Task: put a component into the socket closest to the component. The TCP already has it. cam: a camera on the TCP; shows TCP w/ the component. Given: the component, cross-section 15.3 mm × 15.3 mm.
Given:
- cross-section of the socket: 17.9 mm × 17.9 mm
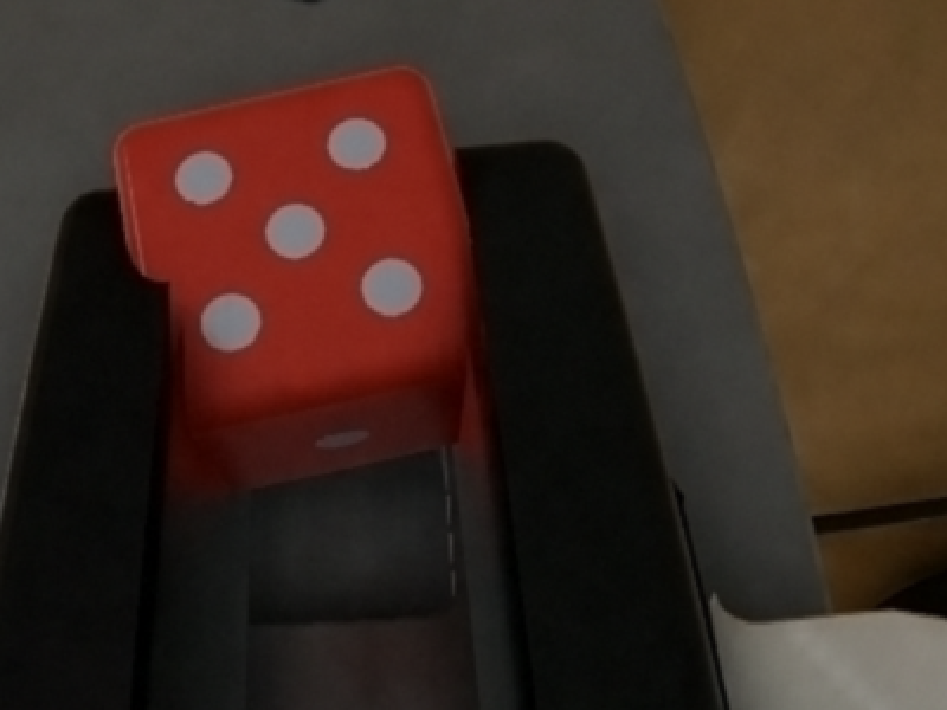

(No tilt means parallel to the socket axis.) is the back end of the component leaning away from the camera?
no
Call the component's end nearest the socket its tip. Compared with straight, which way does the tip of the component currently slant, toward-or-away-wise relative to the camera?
Away from the camera
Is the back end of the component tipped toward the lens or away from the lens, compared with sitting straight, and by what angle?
Toward the lens, 19°
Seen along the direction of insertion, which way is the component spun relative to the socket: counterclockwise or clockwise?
It's spun counterclockwise.
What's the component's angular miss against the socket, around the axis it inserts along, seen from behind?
10 degrees counterclockwise
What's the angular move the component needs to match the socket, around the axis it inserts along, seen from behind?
10 degrees clockwise
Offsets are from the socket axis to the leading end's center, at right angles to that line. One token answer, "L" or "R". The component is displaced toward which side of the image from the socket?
R
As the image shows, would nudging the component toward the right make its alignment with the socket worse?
Yes
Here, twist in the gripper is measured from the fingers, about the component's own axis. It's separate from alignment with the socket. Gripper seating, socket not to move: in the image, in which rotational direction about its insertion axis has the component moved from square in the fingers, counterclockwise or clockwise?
Counterclockwise
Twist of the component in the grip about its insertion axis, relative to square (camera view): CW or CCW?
CCW
